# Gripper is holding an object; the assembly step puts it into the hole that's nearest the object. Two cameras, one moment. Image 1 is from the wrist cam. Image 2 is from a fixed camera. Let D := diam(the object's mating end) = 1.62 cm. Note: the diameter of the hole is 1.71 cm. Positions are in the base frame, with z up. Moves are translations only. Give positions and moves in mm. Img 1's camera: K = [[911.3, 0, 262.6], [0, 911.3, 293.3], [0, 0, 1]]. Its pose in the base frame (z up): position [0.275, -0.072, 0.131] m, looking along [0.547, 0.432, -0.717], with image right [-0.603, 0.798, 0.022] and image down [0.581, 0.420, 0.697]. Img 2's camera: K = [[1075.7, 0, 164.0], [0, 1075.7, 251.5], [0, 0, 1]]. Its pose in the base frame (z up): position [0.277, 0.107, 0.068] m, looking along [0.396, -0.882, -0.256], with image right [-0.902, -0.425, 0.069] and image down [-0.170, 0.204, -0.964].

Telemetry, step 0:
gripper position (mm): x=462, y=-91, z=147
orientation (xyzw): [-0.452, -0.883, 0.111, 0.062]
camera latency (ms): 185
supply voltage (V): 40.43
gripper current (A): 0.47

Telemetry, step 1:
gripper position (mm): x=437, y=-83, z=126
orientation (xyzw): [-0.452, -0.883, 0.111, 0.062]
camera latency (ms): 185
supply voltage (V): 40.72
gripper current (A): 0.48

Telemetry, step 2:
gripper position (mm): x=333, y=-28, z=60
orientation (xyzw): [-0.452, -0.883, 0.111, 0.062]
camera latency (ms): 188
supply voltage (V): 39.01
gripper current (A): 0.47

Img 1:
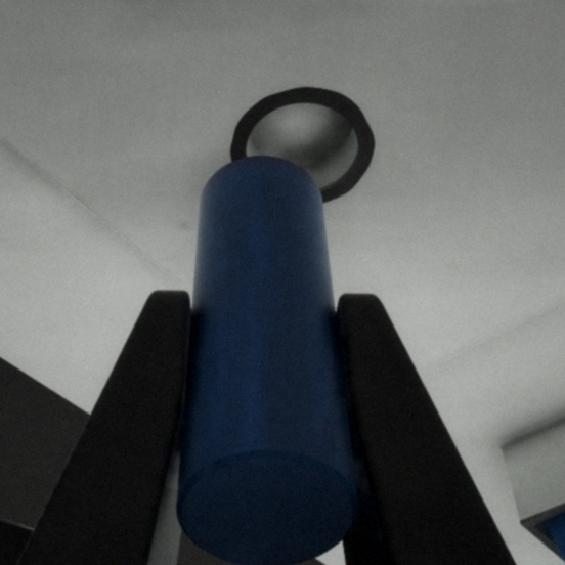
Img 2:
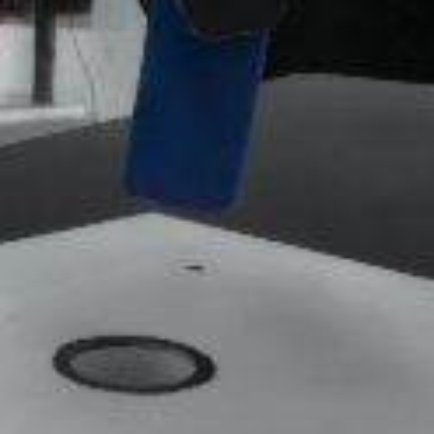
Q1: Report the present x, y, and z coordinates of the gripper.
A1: x=333, y=-28, z=60
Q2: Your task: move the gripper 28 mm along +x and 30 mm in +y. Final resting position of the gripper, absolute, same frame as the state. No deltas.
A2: x=361, y=2, z=60
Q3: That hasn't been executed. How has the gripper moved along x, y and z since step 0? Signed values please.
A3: x=-129, y=63, z=-87
